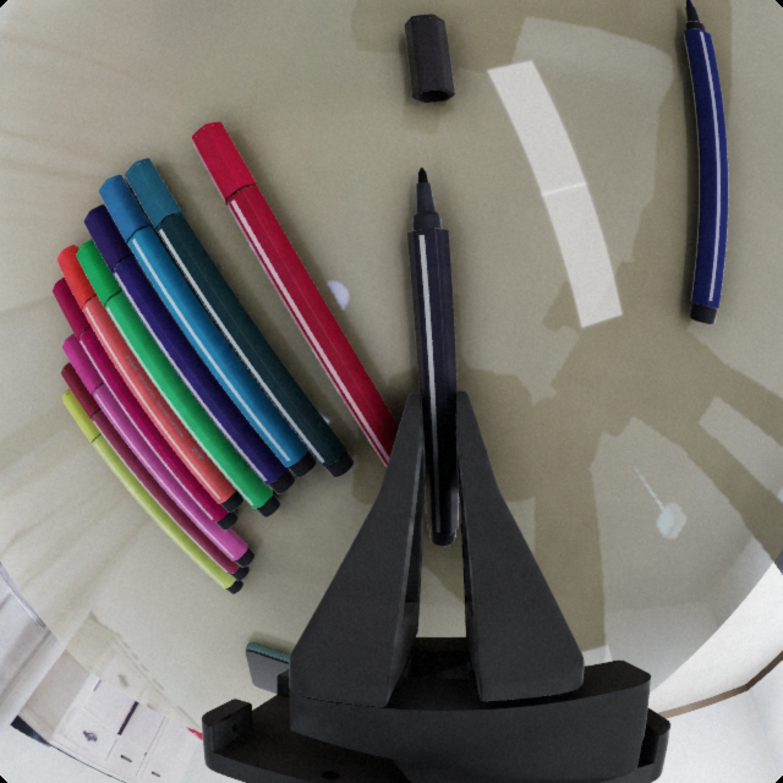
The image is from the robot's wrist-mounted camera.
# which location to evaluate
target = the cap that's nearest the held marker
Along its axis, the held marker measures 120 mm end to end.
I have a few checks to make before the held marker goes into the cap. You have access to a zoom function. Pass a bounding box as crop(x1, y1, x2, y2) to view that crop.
crop(310, 40, 570, 300)
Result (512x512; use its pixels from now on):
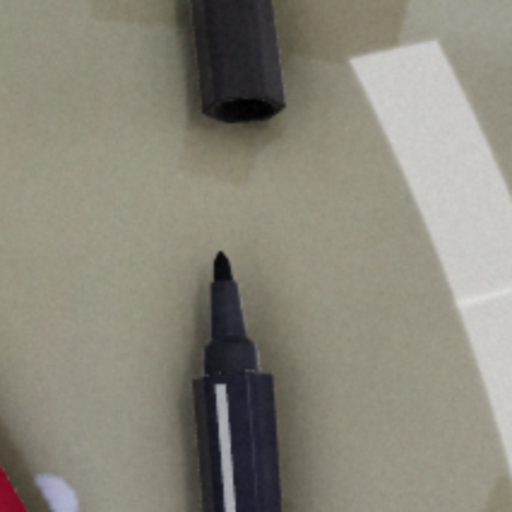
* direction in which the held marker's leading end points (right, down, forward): [-0.09, -0.93, -0.34]
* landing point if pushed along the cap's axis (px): (207, 111)
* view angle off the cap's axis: 67°
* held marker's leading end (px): (220, 250)
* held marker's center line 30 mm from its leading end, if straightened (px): (236, 465)
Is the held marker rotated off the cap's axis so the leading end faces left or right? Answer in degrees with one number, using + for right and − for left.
-1
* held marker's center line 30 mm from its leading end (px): (239, 465)
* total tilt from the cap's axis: 2°
